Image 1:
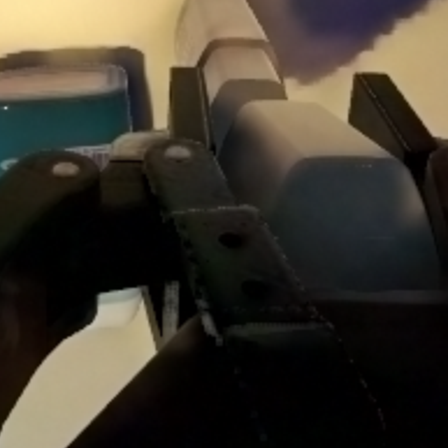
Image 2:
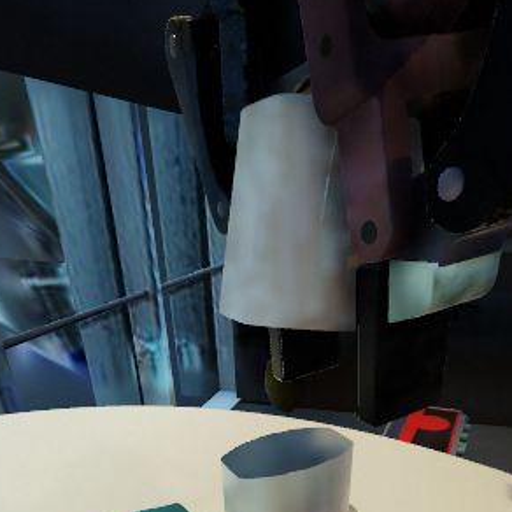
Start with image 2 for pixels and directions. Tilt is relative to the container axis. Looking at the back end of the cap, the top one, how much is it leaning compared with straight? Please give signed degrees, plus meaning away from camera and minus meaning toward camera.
+4.3°
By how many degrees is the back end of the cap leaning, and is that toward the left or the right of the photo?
10.5°, toward the right.
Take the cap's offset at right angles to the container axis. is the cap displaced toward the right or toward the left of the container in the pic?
toward the right
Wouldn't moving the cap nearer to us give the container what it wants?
Yes
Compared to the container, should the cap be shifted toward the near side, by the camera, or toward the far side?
Toward the near side, 2.2 mm.
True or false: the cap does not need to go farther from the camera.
True
